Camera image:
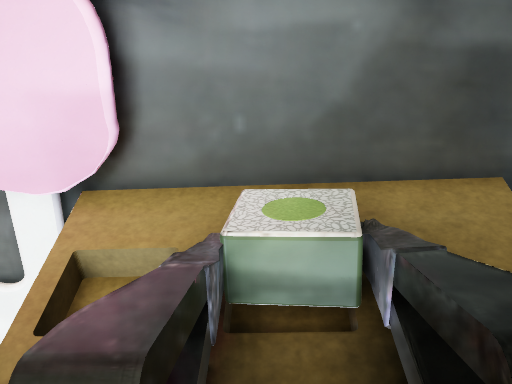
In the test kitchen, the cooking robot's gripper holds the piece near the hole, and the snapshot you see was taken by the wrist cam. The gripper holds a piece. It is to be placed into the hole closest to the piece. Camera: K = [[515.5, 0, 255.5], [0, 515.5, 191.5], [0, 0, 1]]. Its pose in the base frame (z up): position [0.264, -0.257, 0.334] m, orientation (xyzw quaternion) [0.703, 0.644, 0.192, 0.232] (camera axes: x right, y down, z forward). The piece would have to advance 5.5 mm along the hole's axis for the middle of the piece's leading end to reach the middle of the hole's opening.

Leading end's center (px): (295, 271)
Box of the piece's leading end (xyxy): [224, 241, 361, 309]
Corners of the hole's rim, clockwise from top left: (231, 245), (343, 242), (358, 331), (222, 333)

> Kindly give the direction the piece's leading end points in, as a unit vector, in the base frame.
[0.98, -0.03, 0.20]
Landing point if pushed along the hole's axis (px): (295, 284)

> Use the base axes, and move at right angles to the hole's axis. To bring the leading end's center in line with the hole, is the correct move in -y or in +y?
-y
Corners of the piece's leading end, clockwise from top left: (244, 241), (355, 243), (361, 309), (224, 304)
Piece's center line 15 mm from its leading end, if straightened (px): (294, 233)

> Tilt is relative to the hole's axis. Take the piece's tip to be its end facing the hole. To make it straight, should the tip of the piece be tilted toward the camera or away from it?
The tip should be tilted 11.6° away from the camera.

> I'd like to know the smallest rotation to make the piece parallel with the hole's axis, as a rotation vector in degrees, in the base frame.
[0, 12, 0]
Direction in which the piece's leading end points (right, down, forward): [0.05, 0.92, 0.39]

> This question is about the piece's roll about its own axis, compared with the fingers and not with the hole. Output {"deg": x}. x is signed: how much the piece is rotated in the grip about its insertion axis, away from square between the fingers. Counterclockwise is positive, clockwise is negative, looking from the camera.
{"deg": -6.7}

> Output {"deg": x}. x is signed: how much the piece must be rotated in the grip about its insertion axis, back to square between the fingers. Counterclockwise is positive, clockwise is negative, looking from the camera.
{"deg": 6.7}

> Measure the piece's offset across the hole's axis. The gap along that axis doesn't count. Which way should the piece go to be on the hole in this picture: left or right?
left

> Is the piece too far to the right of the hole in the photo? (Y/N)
Y

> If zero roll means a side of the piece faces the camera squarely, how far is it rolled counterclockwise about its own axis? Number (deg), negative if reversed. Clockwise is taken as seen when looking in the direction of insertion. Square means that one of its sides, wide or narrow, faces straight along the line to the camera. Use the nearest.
-4.3

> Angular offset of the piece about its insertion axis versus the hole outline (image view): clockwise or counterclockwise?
clockwise
